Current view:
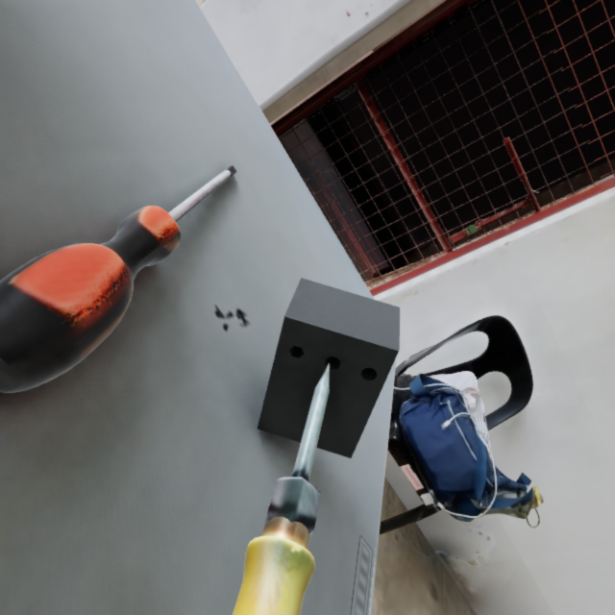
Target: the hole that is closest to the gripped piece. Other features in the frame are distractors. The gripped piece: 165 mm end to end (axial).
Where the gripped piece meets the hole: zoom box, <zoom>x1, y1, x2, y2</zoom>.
<zoom>280, 330, 380, 430</zoom>
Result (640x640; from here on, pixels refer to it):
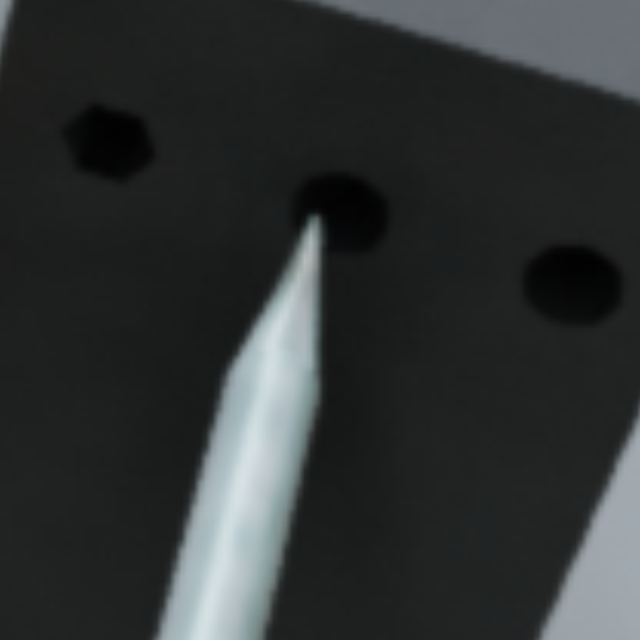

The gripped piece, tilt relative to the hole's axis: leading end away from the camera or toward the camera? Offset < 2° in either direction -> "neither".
toward

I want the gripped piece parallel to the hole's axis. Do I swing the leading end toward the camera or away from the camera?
away

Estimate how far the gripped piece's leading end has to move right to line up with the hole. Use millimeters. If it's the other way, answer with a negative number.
1.6

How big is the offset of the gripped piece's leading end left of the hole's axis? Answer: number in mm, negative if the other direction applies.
1.6

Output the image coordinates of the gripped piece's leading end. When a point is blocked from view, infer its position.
[308, 243]

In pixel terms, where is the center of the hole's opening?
[339, 214]

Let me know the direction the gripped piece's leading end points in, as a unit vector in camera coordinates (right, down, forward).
[0.21, -0.58, 0.79]

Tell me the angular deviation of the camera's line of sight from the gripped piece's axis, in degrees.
44°

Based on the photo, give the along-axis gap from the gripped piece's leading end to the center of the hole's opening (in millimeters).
3.4 mm

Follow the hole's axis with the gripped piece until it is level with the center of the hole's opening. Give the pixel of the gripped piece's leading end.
[315, 211]

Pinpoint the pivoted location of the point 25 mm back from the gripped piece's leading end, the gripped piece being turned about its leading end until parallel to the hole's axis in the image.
[245, 511]
